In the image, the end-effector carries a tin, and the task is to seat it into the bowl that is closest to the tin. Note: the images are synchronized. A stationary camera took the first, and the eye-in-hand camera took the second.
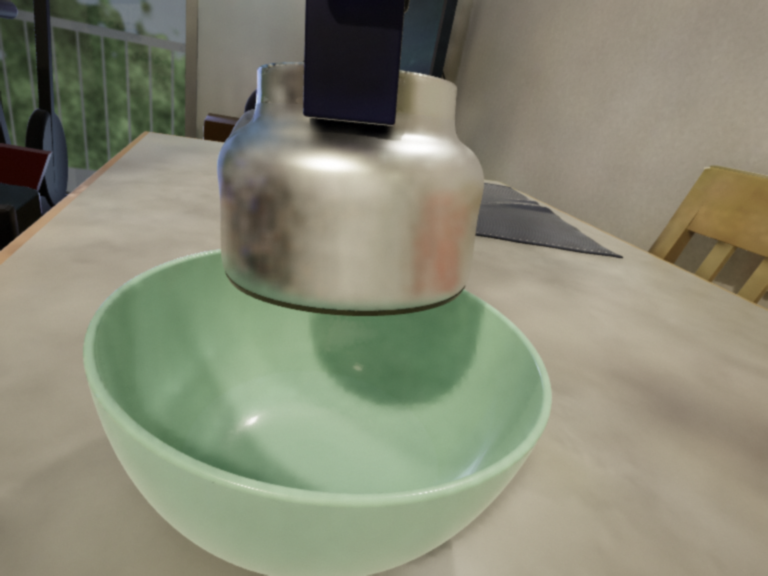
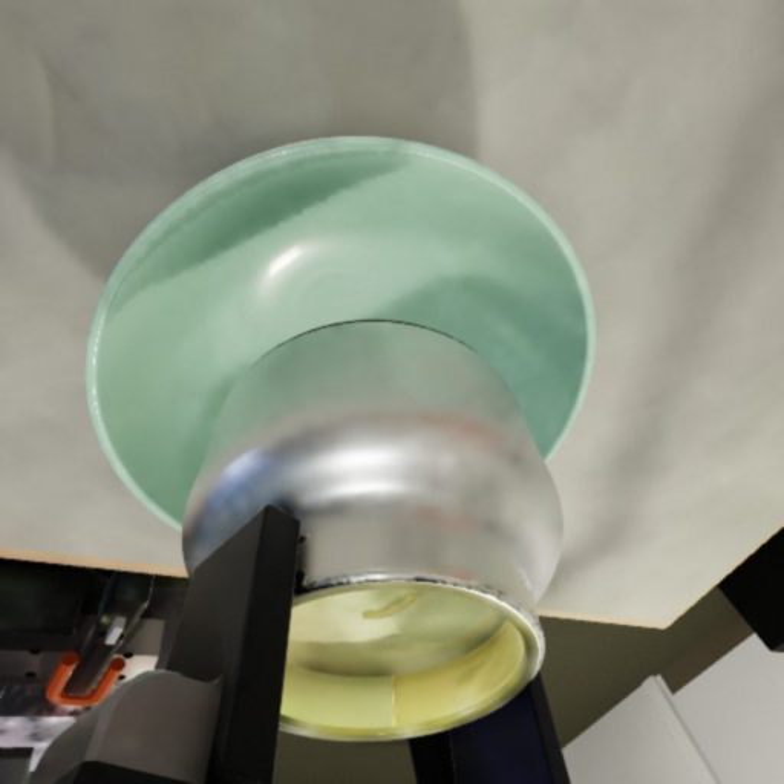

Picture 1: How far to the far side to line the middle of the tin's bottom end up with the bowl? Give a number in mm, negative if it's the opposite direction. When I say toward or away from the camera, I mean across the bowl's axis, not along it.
-1.7
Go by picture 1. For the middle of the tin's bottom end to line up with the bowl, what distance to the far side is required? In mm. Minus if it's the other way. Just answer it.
-1.7
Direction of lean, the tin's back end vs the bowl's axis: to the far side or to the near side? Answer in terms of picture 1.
Far side
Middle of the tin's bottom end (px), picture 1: [348, 272]
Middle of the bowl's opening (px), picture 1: [337, 321]
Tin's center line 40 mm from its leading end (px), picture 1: [355, 150]
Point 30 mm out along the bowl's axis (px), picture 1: [350, 242]
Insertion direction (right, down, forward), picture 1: [-0.18, 0.90, 0.40]
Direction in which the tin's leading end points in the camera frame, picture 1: [-0.08, 0.94, 0.32]
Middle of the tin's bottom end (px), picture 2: [372, 446]
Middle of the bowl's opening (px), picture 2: [363, 410]
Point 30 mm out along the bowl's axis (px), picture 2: [381, 479]
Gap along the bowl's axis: 18.8 mm
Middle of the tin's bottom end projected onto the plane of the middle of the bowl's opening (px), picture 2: [361, 406]
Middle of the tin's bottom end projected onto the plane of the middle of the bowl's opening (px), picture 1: [340, 319]
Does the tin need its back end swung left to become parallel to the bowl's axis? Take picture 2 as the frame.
No
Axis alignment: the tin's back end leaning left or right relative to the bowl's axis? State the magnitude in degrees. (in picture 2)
Left, 8.1 degrees
